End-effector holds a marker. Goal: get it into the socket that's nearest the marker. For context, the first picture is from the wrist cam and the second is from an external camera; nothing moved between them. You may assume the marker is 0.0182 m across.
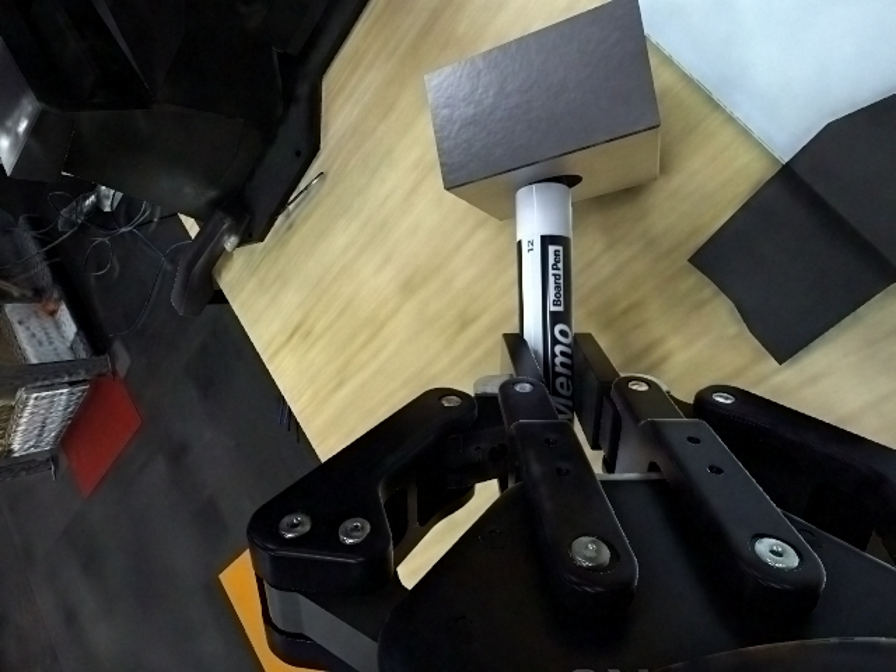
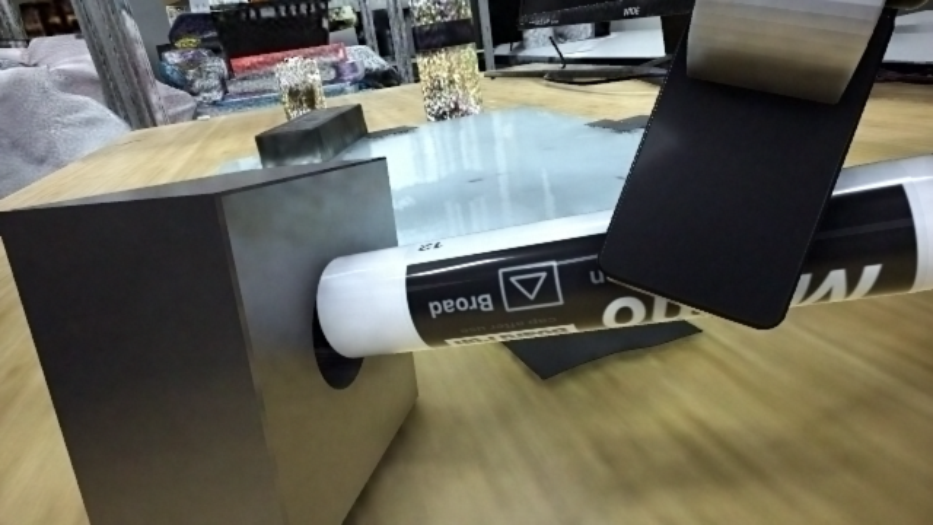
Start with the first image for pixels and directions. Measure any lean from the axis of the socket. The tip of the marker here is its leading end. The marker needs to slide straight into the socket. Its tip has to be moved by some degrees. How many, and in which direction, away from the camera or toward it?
7 degrees, toward the camera.

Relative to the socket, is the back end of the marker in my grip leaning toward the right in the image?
No

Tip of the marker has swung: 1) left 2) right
2

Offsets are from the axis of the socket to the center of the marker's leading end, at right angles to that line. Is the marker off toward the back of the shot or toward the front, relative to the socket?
Toward the front

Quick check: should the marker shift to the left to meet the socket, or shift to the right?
It should shift to the right.

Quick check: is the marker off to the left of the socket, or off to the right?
It's off to the left.

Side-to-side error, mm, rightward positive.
-2.3 mm
